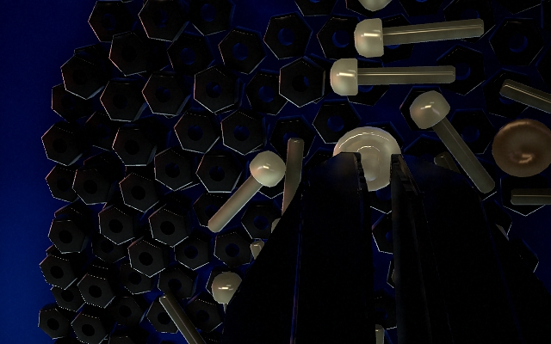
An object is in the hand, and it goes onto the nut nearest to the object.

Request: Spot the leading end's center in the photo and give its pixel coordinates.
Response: [366, 157]
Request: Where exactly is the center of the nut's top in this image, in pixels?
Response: [379, 146]
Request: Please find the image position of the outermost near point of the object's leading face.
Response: [375, 127]
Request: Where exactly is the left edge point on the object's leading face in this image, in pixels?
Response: [333, 151]
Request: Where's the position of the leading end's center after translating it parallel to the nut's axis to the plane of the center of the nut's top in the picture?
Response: [368, 150]
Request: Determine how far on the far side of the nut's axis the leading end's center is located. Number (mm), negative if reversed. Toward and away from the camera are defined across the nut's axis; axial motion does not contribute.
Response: 1.1
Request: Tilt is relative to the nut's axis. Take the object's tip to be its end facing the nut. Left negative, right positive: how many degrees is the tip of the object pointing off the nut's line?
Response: -10°
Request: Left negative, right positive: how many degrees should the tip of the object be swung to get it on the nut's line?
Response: 10°
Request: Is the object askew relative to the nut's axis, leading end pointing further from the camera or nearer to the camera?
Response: nearer
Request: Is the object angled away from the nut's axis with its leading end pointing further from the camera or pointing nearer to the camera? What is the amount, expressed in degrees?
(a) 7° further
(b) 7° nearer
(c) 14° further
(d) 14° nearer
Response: b
